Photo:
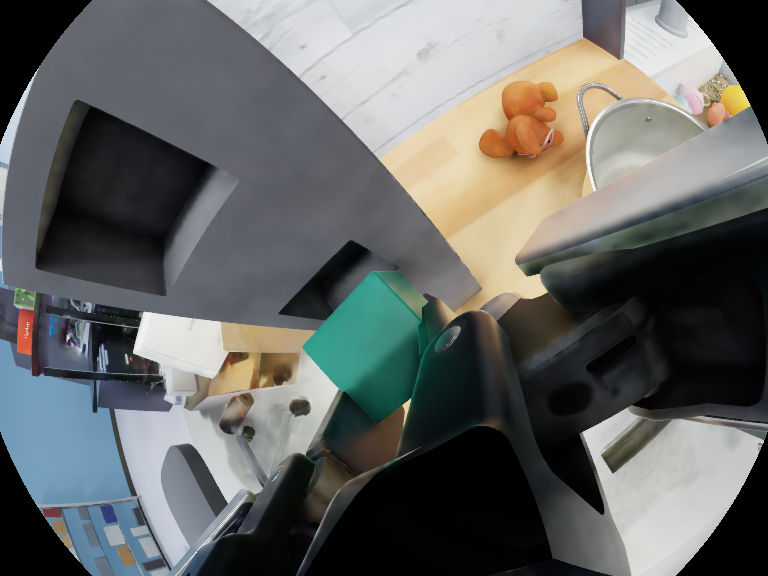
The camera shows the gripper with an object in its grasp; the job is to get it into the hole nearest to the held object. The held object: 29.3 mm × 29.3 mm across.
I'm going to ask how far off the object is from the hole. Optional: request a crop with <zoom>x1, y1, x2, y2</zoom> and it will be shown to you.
<zoom>200, 220, 420, 440</zoom>
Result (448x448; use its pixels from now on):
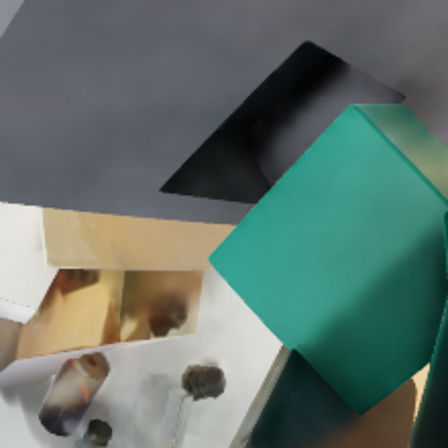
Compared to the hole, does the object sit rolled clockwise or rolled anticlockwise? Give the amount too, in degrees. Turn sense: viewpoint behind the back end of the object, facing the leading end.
1° clockwise
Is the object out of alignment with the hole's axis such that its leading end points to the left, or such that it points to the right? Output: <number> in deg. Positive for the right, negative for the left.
-11
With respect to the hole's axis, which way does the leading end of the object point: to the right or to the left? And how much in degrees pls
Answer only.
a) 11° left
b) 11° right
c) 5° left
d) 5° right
a
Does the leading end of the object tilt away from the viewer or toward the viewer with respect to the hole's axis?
Toward
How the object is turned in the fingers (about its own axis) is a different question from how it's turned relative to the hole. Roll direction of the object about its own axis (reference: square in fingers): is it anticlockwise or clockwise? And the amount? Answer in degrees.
1° clockwise
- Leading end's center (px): (313, 172)
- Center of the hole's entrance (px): (291, 140)
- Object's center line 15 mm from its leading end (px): (383, 247)
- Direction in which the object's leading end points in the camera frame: [-0.69, -0.71, 0.14]
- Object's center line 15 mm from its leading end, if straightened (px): (365, 257)
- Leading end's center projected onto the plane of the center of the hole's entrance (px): (292, 139)
